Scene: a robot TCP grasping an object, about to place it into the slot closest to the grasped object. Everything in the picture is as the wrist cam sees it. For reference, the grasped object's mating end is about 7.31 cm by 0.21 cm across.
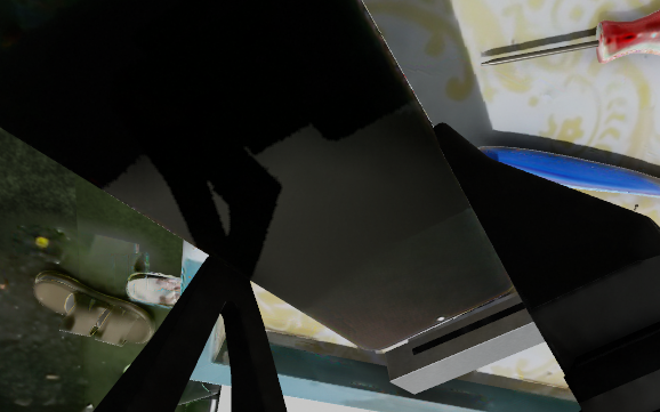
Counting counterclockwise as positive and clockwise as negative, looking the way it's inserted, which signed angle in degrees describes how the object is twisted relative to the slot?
2°

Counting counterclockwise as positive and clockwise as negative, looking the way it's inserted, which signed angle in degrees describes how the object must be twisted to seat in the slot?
-2°

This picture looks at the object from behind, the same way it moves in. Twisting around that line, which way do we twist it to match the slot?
Clockwise.

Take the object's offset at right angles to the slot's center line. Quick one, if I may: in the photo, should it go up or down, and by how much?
Up, 8.9 mm

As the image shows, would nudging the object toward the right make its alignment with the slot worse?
No

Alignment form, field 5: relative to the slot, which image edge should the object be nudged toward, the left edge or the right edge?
Right edge
